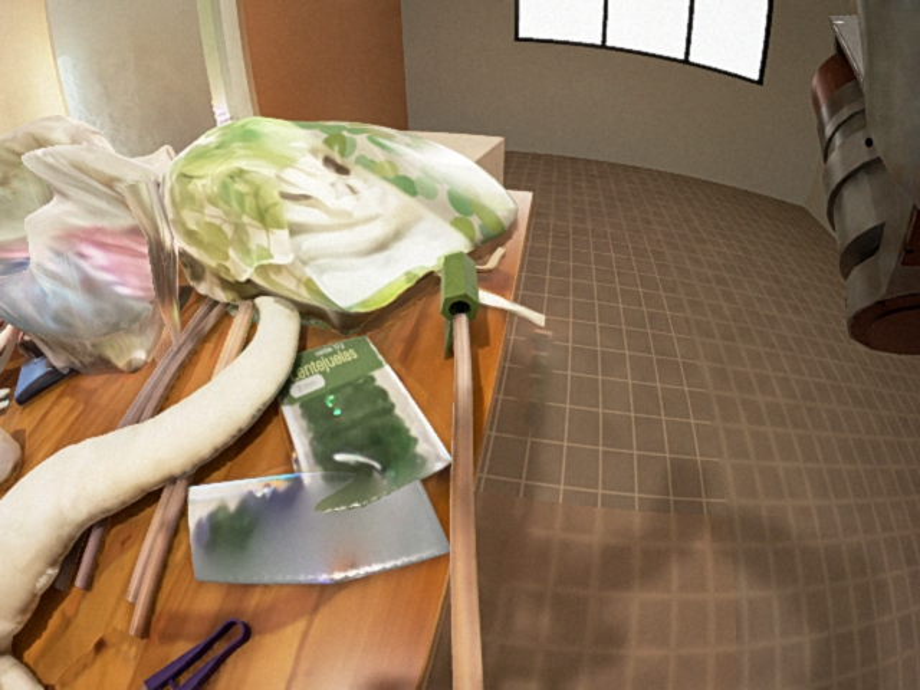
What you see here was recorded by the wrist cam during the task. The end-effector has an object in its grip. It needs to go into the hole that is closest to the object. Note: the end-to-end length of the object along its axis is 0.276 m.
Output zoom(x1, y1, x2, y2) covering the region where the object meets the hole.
zoom(390, 220, 540, 370)
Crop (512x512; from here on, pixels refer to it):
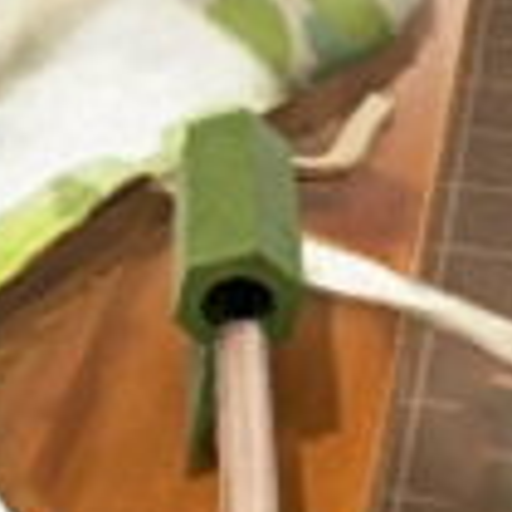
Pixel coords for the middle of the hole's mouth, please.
[238, 306]
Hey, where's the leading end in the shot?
[240, 339]
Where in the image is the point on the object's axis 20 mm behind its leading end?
[242, 402]
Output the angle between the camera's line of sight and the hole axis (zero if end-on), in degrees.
38
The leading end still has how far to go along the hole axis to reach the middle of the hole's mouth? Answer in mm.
6 mm
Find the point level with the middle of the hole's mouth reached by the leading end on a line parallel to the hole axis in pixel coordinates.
[240, 318]
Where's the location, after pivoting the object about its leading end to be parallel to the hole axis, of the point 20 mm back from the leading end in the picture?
[244, 412]
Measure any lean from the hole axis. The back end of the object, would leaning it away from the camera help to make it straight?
Yes
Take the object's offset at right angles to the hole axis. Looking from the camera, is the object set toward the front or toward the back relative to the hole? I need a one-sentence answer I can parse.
It is set toward the back.
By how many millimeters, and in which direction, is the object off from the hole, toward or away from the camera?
3 mm away from the camera
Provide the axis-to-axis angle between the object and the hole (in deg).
6
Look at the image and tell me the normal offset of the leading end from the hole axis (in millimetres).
3
